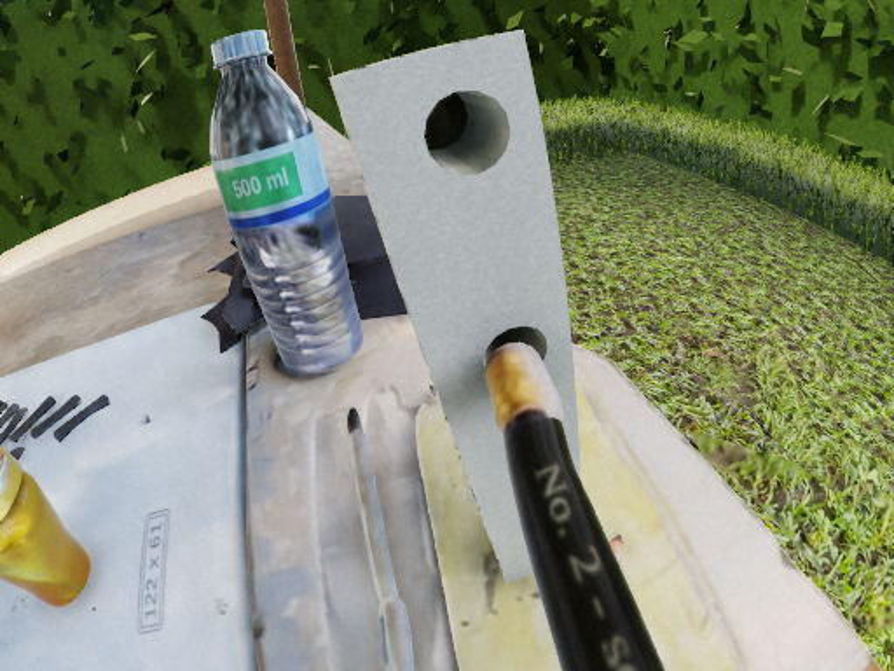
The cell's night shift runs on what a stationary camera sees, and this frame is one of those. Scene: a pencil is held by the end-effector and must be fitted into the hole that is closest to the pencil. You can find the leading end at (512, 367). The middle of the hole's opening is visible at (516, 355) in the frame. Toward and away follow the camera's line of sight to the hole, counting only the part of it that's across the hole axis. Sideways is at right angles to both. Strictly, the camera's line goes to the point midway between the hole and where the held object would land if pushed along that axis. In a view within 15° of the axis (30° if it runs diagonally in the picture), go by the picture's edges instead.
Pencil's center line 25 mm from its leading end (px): (544, 443)
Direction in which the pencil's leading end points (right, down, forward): [-0.08, -0.42, 0.91]
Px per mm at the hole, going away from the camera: 3.6
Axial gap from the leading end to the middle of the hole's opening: 0.0024 m
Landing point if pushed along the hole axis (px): (508, 360)

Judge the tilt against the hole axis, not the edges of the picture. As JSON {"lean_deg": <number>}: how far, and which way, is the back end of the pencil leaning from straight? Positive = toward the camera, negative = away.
{"lean_deg": 12}

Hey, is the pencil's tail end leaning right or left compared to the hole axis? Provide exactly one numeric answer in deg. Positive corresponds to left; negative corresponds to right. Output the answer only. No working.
+4

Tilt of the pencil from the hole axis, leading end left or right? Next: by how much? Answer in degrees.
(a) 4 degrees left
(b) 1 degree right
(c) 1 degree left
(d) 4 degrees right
d
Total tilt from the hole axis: 12 degrees
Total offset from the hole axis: 0.0020 m
